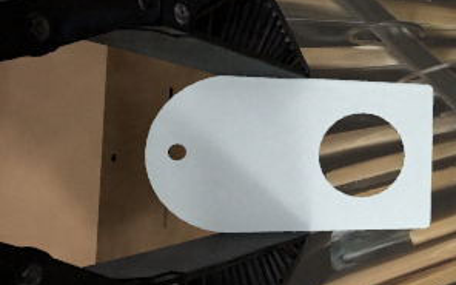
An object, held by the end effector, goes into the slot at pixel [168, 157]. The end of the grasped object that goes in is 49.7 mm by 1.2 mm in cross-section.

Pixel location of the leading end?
[145, 151]
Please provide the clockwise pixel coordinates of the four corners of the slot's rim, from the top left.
[169, 86], [173, 87], [166, 228], [163, 229]
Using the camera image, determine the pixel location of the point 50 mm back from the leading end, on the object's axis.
[316, 154]
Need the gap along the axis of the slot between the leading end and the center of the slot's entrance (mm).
8.7 mm
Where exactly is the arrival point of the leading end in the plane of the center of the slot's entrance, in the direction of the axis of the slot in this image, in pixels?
[115, 151]
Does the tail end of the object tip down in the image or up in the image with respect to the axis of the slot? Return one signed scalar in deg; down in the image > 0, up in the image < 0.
0
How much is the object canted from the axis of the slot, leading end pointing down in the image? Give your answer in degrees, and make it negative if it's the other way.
0
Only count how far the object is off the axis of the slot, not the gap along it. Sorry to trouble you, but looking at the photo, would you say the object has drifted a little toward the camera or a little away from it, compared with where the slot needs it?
toward
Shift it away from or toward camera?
Away
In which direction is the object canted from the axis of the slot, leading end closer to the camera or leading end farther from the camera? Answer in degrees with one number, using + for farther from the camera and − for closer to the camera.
-13
